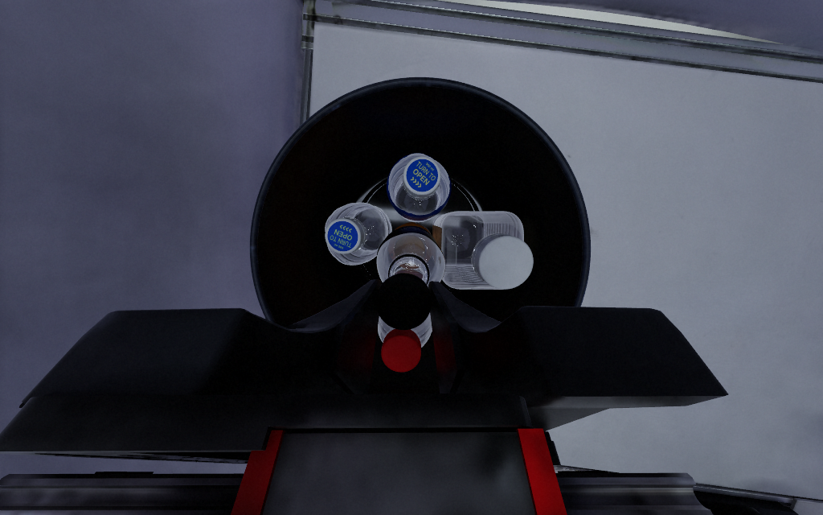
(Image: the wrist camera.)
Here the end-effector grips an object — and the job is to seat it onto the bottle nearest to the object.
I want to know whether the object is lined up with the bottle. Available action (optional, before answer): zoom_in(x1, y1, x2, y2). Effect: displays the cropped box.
zoom_in(350, 220, 460, 330)
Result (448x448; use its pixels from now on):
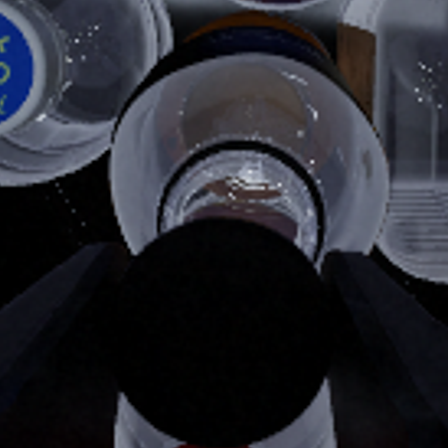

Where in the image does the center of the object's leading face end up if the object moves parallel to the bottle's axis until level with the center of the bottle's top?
(233, 263)

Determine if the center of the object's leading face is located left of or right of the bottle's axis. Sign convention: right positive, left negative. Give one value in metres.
-0.001

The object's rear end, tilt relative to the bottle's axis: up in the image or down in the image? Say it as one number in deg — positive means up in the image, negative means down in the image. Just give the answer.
11.7

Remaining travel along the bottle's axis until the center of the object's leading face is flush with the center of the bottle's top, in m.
Can't tell exactly from nearly end-on: roughly 0.024 to 0.043 m. A side view would help.

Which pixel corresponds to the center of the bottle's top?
(237, 239)

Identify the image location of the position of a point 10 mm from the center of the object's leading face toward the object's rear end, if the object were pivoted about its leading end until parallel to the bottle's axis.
(218, 348)

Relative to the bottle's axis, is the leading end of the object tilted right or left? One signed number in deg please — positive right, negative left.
-1.6

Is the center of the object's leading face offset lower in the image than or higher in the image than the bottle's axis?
Lower

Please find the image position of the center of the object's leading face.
(222, 323)
